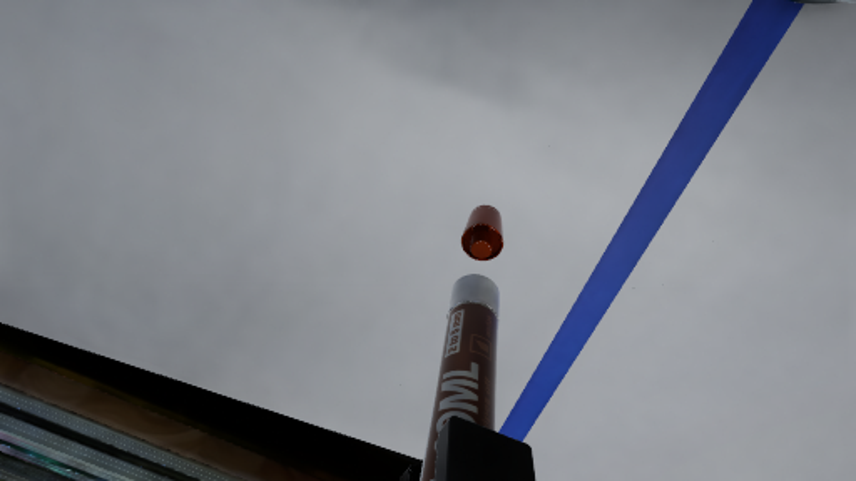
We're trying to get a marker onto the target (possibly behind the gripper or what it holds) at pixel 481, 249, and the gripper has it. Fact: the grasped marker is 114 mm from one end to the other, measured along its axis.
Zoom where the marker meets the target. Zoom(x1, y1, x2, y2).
zoom(370, 210, 540, 380)
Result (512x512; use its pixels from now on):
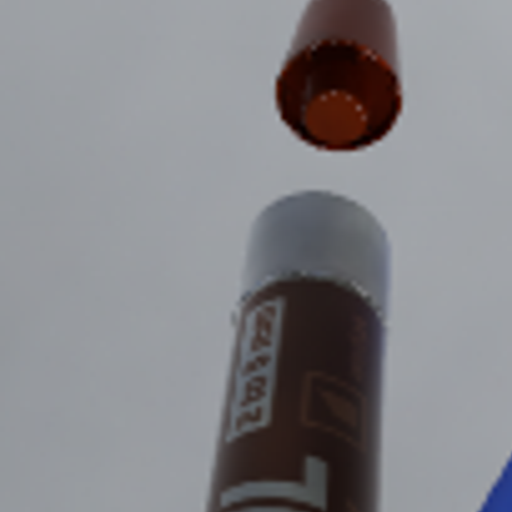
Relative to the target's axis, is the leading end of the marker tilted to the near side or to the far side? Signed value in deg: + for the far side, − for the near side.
1
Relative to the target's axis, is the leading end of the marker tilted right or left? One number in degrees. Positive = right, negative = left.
-1
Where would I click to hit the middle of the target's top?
[335, 118]
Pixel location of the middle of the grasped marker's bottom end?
[317, 250]
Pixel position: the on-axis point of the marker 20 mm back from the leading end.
[307, 355]
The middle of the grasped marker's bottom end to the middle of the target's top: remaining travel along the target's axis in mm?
31.2 mm
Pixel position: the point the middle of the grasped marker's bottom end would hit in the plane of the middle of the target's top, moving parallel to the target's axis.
[335, 118]
